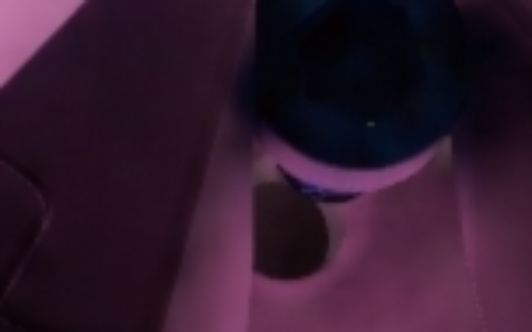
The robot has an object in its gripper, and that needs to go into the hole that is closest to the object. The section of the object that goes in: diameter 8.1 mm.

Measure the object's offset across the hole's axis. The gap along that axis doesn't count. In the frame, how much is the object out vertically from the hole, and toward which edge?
4 mm, toward the top edge
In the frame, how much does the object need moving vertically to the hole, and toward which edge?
4 mm, toward the bottom edge
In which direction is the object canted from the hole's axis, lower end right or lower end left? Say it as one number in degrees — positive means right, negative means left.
2
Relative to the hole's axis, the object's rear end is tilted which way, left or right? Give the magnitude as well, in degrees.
left, 2°
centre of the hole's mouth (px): [285, 216]
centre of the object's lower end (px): [329, 144]
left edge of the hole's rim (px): [224, 216]
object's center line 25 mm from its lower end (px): [353, 66]
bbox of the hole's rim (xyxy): [225, 156, 345, 278]
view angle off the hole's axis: 8°
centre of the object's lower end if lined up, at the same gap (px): [294, 200]
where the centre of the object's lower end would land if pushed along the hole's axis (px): [318, 164]
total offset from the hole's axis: 5 mm
